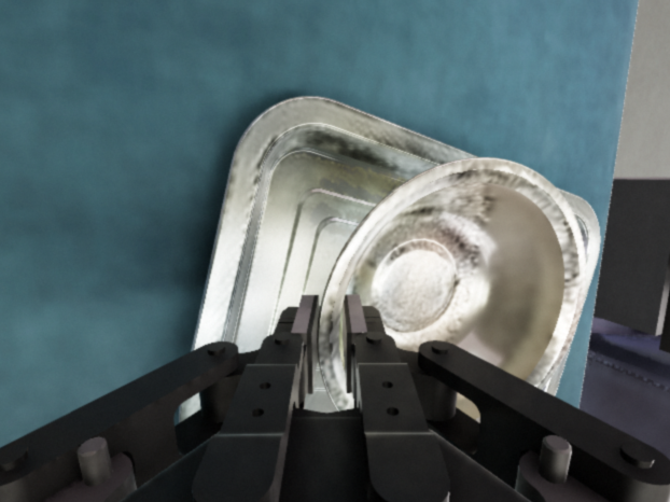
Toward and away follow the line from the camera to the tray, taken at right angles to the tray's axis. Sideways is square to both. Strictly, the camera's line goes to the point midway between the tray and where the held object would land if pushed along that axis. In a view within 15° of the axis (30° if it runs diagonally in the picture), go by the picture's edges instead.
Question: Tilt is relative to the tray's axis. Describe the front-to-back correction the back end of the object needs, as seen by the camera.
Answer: Leaning away from the camera
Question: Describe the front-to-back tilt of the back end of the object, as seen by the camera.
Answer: Leaning toward the camera
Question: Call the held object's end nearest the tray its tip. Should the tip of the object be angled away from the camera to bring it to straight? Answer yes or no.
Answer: no
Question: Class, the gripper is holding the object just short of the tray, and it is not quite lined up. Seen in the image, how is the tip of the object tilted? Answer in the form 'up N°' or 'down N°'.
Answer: up 5°
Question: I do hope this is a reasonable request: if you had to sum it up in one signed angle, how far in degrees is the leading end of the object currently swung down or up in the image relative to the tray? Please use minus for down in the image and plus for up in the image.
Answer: +5°
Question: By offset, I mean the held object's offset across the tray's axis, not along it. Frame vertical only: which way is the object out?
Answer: Toward the top
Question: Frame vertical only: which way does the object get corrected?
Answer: Toward the bottom
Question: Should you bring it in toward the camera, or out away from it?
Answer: Out away from it
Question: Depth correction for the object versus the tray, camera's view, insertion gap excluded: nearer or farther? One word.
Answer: farther
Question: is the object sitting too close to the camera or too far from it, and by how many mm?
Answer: too close to the camera, 26.5 mm
